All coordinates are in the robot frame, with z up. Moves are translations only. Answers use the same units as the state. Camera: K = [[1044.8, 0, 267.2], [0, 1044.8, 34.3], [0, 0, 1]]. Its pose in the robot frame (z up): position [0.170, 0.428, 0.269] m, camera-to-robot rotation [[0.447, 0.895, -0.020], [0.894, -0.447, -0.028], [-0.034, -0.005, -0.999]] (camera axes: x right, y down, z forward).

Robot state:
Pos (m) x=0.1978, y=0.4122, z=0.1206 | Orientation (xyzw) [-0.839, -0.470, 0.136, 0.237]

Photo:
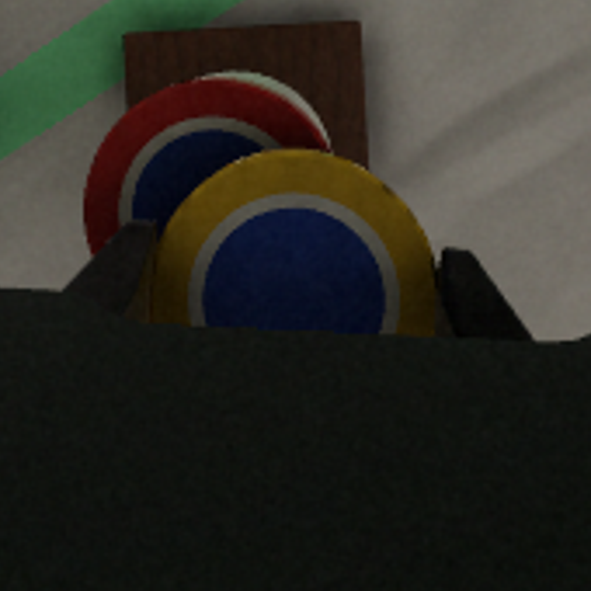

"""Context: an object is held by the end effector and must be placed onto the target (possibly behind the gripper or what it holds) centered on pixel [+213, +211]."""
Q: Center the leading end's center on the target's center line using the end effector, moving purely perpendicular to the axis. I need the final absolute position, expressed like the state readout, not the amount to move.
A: x=0.1832, y=0.4057, z=0.1206

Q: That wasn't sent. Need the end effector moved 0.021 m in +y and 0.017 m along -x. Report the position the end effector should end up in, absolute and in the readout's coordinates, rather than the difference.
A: x=0.1808, y=0.4332, z=0.1206
